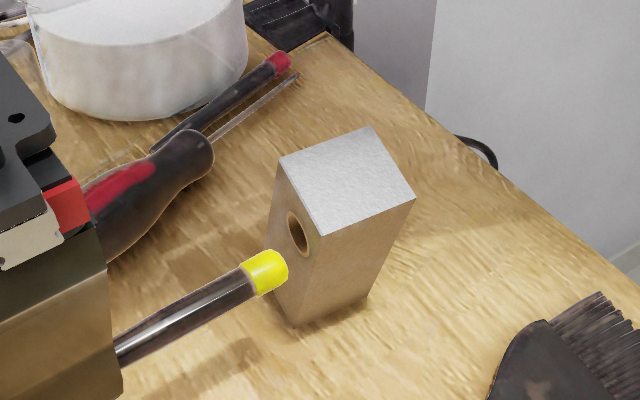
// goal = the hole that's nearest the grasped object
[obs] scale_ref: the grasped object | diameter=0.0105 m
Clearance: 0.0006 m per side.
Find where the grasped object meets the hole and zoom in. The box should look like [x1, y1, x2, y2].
[120, 130, 390, 400]
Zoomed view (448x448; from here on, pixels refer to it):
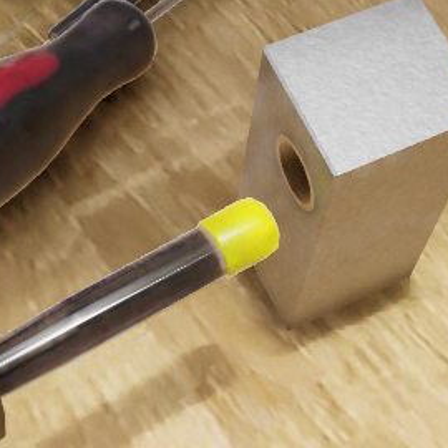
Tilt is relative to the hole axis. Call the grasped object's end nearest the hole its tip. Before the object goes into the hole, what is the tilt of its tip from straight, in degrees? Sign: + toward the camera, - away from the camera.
-5°
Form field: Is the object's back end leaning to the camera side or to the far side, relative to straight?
The back end leans 5° to the camera side.
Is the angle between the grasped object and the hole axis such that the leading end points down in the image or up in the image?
up
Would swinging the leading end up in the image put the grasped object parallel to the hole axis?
no
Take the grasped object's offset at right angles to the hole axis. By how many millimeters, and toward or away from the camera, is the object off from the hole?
2 mm toward the camera.
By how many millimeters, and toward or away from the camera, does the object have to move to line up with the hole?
2 mm away from the camera.
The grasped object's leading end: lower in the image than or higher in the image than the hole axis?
lower
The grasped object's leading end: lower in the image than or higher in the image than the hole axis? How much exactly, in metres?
0.006 m lower
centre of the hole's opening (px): (294, 172)
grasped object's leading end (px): (266, 220)
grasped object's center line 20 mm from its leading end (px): (163, 278)
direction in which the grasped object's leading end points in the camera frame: [0.81, -0.42, 0.41]
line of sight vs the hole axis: 73°
